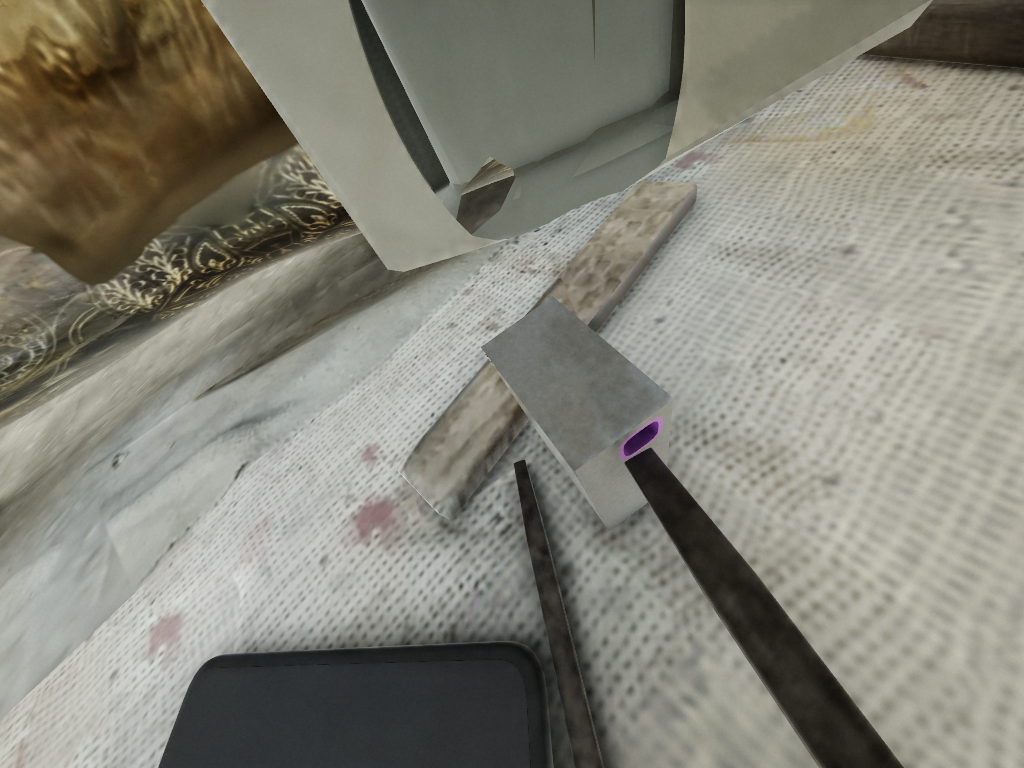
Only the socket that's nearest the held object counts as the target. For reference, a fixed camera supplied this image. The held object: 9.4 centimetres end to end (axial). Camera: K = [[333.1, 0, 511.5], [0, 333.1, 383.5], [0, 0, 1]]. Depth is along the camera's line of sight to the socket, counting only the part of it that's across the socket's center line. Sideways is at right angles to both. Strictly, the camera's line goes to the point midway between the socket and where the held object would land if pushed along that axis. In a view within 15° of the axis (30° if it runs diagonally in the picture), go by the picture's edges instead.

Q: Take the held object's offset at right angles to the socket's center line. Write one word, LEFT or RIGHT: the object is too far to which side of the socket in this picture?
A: LEFT

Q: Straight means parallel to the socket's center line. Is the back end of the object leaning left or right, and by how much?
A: Left, 8°

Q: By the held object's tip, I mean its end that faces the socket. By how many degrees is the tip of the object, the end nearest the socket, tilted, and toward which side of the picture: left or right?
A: 8° to the right

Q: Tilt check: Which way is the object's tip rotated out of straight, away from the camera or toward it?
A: The tip is rotated 5° toward the camera.

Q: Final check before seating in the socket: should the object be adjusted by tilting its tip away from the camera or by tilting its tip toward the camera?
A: It should be adjusted by tilting its tip 5° away from the camera.
